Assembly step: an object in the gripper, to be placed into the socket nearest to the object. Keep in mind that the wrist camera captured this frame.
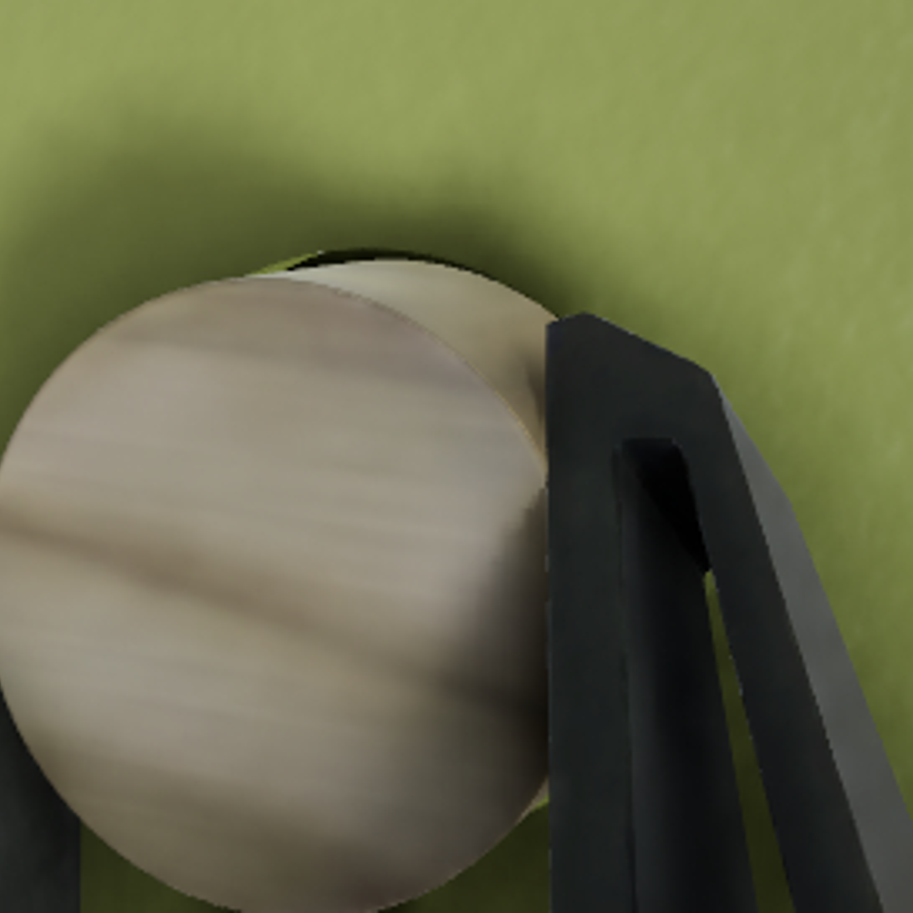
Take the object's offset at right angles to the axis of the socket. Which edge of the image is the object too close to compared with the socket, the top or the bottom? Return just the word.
top
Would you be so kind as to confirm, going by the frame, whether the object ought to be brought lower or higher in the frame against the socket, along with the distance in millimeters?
Lower, 2.5 mm
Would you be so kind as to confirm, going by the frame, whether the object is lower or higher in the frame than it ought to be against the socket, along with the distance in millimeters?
Higher, 2.5 mm
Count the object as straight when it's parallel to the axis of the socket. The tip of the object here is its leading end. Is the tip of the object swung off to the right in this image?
Yes.
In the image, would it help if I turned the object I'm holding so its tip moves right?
No
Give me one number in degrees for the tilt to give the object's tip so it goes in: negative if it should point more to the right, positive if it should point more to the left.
+5°
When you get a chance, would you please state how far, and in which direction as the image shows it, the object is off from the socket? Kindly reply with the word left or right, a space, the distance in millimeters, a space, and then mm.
right 3.6 mm
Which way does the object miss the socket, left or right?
right
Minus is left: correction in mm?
-3.6 mm
